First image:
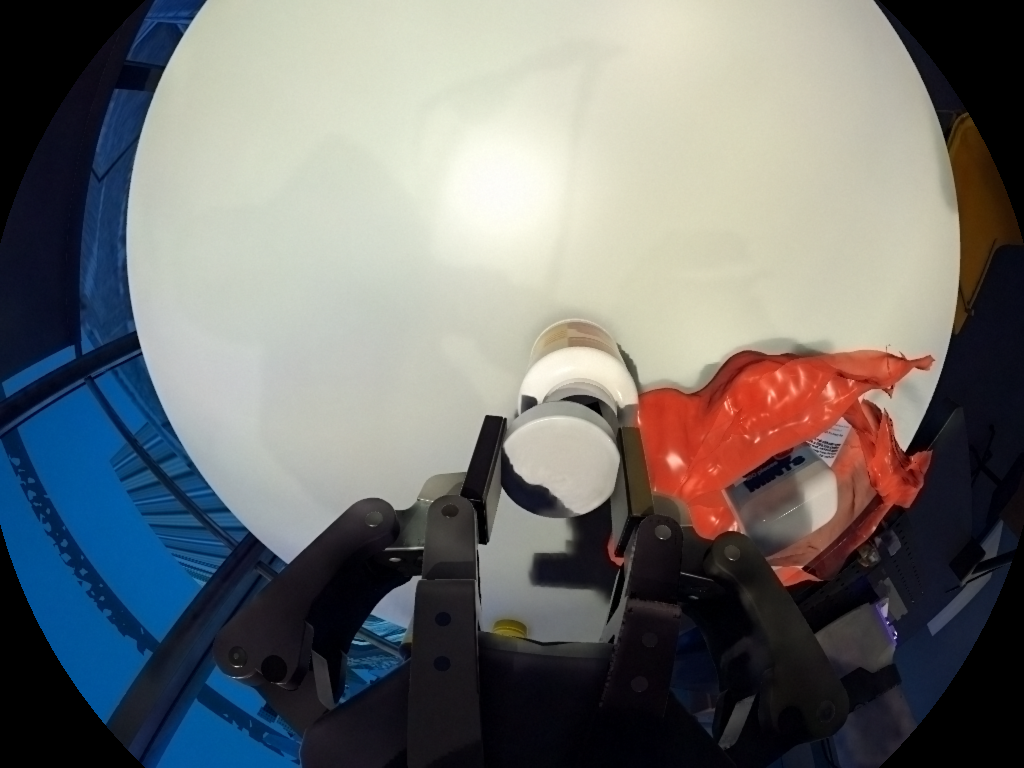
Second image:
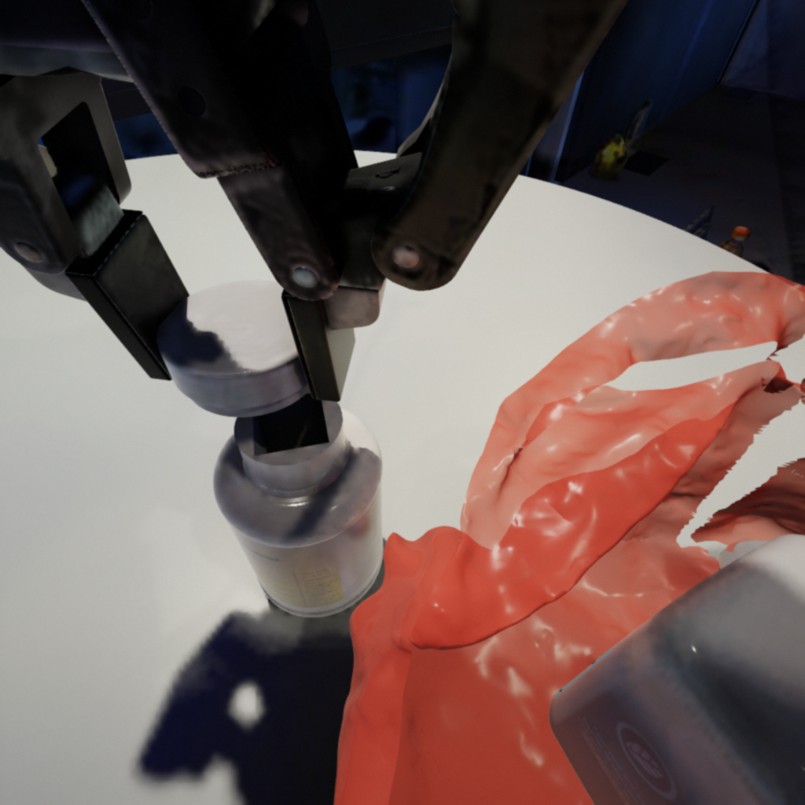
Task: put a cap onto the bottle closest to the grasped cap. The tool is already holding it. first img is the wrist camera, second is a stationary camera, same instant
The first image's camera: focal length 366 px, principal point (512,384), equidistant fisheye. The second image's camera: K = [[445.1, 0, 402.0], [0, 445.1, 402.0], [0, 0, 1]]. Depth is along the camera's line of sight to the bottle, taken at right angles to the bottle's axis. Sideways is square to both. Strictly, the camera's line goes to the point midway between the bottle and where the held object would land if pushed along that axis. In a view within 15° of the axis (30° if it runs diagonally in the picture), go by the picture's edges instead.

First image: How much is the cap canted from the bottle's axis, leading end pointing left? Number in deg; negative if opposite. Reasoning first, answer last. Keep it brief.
Leading end at (559,447)
10 mm back along its center line: (559,463)
If it were straight, that would be at (559,463)
The difference has a component of 0.4 px right
At about 3.04 px/mm, that's 0.4 / 3.04 = 0.1 mm
Its tail end leans asin(0.1 / 10) = 1° that way, so its leading end points left
So: 1
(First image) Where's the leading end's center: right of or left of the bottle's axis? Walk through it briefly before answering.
Leading end at (559,447), bottle at (579,431)
Gap along the axis ≈ 17.9 mm
Pushed straight on, it lands at (560,423)
Its miss has a component of 18.9 px left
Scale that way ≈ 2.51 px/mm
Offset = 18.9 / 2.51 = 7.5 mm
So: left
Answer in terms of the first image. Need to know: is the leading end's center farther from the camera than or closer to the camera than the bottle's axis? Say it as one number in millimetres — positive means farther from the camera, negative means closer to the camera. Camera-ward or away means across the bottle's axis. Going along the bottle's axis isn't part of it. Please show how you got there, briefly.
The first image: leading end at (559,447), bottle at (579,431)
The second image: leading end at (254,368), bottle at (289,421)
Let g be the gap along the axis, d the offset away from the first image's camera, and s the offset to the right in the first image
s ≈ -7.5 mm
In the first image it looks 5.3 mm out along the axis: 0.49 g + 0.87 d + 0.05 s = 5.3
In the second image it looks 16.5 mm out along the axis: 0.67 g - 0.69 d - 0.28 s = 16.5
Solving: g = 17.9 mm, d = -3.5 mm
So: -3.5
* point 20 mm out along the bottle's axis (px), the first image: (581,458)
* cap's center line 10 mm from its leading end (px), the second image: (246,339)
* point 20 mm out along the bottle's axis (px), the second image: (277,372)
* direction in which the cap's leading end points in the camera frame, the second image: [-0.04, 0.69, 0.72]
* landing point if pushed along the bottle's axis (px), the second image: (266,411)
